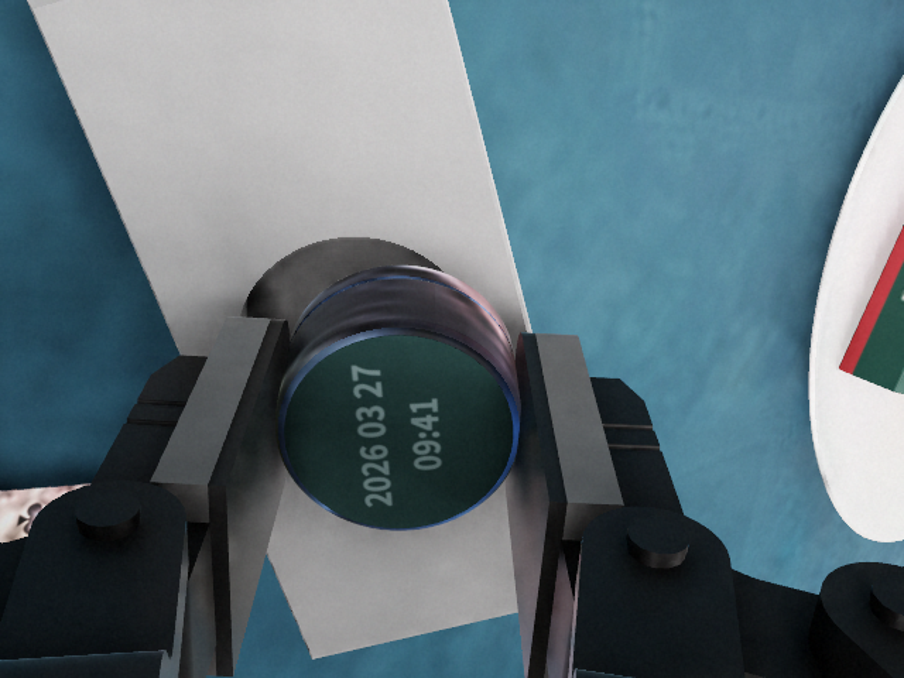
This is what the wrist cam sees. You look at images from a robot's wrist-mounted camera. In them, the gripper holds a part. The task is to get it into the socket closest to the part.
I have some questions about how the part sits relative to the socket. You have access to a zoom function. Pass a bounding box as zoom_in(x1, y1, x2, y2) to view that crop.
zoom_in(160, 150, 680, 670)
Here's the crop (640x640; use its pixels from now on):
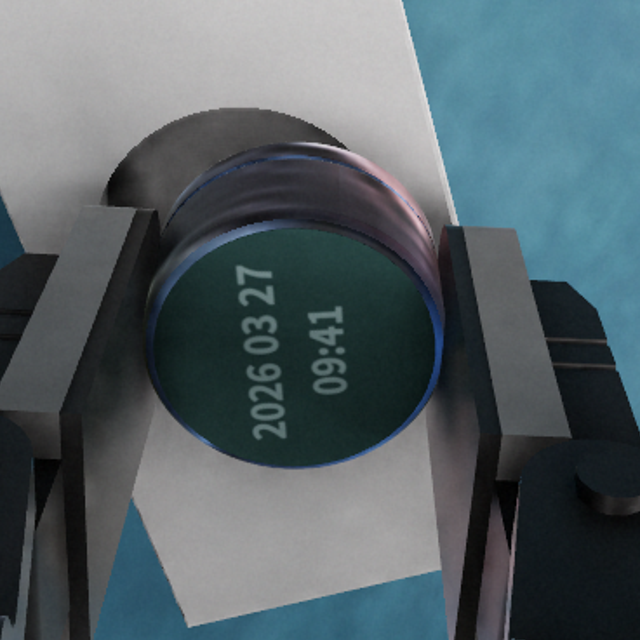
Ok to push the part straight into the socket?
No. Move the part 5.6 mm to the left and 1.6 mm toward the viewer. Then slide it straight in.
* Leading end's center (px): (296,269)
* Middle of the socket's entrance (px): (243,243)
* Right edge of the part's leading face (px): (436,274)
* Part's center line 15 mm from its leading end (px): (295,349)
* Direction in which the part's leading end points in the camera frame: [-0.03, -0.47, 0.88]
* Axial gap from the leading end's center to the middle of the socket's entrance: 2.1 mm
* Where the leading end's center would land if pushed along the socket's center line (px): (296,259)
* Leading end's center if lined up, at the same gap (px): (242,253)
